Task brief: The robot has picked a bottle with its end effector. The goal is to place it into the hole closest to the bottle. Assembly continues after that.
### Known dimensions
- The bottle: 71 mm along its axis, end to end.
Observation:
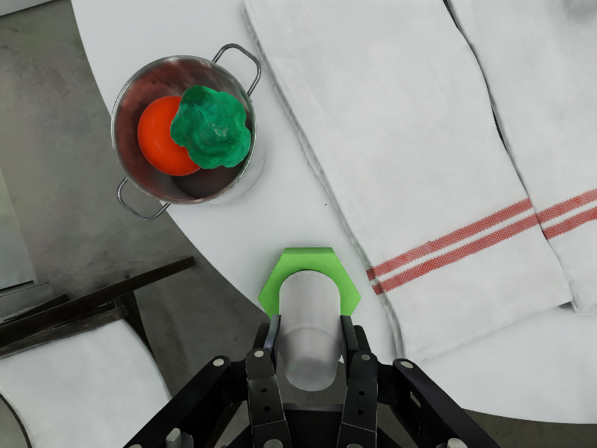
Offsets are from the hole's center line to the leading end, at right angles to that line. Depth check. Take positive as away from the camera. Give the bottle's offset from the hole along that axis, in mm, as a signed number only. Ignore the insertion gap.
-4
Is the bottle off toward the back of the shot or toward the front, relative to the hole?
Toward the front
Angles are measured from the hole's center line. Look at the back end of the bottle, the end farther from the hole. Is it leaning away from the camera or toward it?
Away
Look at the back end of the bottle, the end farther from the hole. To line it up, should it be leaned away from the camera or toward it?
Toward it
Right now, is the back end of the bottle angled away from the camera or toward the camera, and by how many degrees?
Away from the camera, 15 degrees
